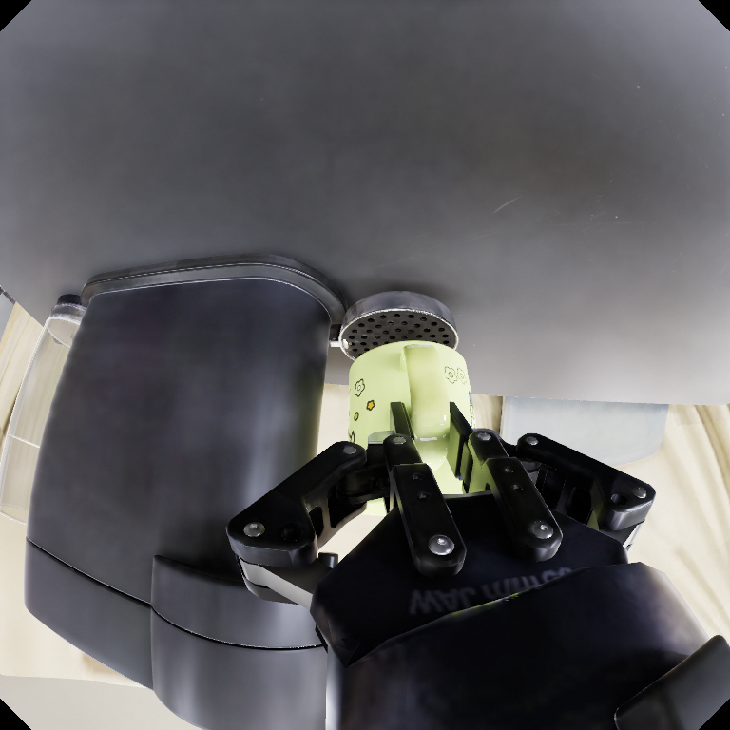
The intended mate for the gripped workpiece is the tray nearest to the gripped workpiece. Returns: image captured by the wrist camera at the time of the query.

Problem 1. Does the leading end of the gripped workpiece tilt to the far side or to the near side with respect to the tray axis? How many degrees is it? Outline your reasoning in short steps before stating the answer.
If it were straight, the gripped workpiece would be seen about 65° from end-on
It's seen about 61° from end-on
Its tail end leans 65 - 61 = 4° to the near side, so its leading end points to the far side
So: far side, 4°

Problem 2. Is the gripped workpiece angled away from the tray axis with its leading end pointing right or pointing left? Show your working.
Leading end at (407, 372)
30 mm back along its center line: (410, 411)
If it were straight, that would be at (407, 412)
The difference has a component of 2.7 px right
At about 1.48 px/mm, that's 2.7 / 1.48 = 1.8 mm
Its tail end leans asin(1.8 / 30) = 3° that way, so its leading end points left
So: left
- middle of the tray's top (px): (393, 344)
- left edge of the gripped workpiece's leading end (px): (349, 375)
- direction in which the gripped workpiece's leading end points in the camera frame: [0.00, -0.86, 0.51]
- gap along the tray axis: 23.4 mm
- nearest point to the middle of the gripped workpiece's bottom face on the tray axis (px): (393, 373)
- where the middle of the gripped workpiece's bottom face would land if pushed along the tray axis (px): (407, 344)
